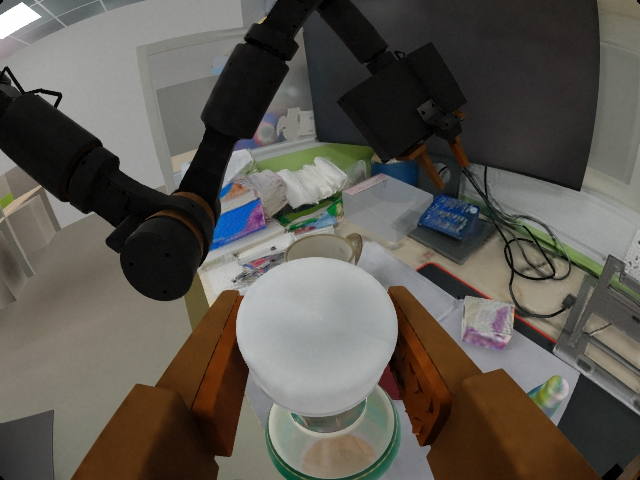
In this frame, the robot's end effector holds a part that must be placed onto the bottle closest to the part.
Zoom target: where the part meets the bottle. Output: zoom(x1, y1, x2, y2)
zoom(170, 200, 450, 480)
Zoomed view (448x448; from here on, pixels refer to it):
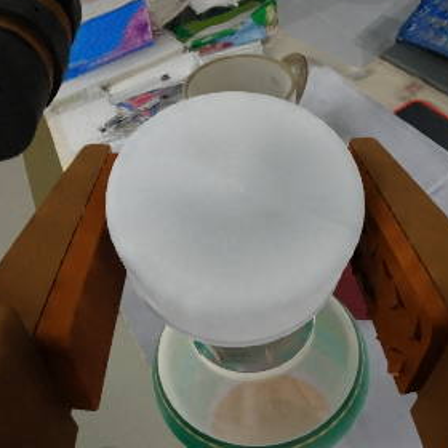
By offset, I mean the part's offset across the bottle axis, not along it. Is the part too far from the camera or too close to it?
Too close to the camera, by 4.4 mm.
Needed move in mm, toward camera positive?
-4.4 mm
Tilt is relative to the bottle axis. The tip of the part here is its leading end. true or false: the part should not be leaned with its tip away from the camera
true
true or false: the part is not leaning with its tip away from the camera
false
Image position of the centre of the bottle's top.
[246, 296]
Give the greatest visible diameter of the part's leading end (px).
217
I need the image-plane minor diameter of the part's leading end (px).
195
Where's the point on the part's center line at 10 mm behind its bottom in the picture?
[235, 209]
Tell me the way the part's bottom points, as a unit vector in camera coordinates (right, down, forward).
[-0.02, 0.72, 0.69]
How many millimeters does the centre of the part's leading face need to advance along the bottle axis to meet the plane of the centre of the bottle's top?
26.4 mm
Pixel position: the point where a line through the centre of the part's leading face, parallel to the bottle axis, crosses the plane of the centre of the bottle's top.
[248, 316]
